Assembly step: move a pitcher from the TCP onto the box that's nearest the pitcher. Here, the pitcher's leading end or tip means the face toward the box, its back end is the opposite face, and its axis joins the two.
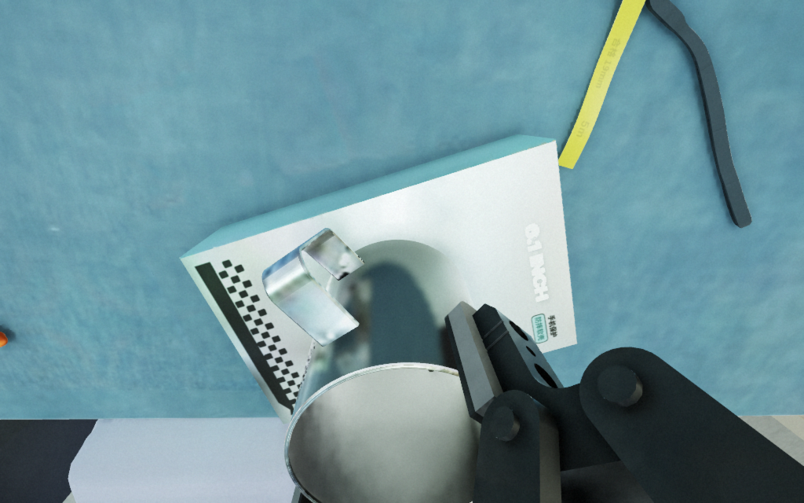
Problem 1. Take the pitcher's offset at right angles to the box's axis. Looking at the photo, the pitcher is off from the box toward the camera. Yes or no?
Yes
